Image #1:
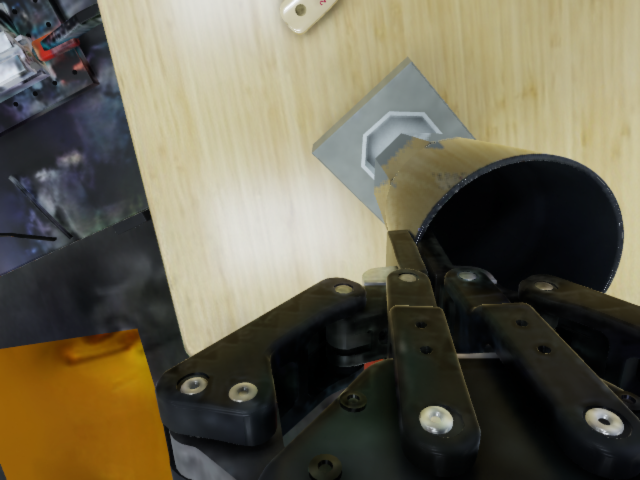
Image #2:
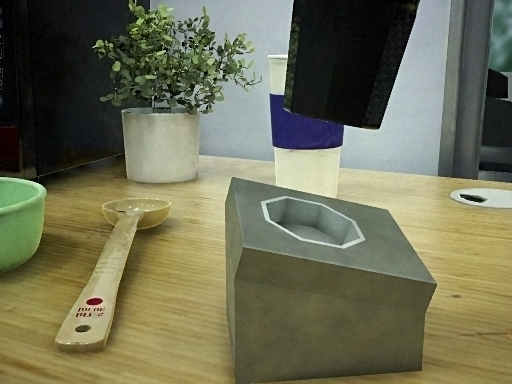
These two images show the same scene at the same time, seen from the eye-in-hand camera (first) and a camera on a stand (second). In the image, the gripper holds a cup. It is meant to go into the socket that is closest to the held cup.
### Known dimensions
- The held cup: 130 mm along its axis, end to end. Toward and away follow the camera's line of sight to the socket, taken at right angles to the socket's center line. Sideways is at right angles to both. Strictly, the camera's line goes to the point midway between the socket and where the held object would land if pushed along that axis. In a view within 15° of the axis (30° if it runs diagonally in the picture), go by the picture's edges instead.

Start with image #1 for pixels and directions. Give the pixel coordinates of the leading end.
[414, 174]
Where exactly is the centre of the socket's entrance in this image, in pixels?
[402, 152]
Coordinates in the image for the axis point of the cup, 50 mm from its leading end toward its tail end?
[441, 198]
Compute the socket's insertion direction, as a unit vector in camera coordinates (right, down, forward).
[0.03, -0.53, 0.85]
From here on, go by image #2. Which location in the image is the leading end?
[330, 119]
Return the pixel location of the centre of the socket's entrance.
[312, 220]
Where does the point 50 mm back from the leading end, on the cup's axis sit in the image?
[350, 27]
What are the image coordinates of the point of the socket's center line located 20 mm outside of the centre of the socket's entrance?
[322, 189]
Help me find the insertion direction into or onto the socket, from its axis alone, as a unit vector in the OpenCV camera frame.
[-0.26, 0.90, 0.36]
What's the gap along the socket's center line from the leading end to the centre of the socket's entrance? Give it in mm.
58.6 mm
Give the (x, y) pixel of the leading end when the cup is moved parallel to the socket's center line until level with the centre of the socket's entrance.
[299, 214]
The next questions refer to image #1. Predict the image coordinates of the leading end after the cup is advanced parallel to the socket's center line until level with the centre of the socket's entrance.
[402, 141]
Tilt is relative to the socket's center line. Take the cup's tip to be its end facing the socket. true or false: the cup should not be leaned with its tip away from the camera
true
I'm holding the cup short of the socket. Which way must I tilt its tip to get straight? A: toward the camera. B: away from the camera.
A
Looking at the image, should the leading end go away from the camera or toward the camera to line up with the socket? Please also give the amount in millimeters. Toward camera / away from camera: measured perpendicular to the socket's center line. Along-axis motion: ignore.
Away, 8.0 mm
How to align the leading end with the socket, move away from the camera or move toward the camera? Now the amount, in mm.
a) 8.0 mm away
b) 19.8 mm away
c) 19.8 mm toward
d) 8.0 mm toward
a
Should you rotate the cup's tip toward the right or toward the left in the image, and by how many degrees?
Toward the right, 10°
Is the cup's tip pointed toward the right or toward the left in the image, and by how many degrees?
Toward the left, 10°
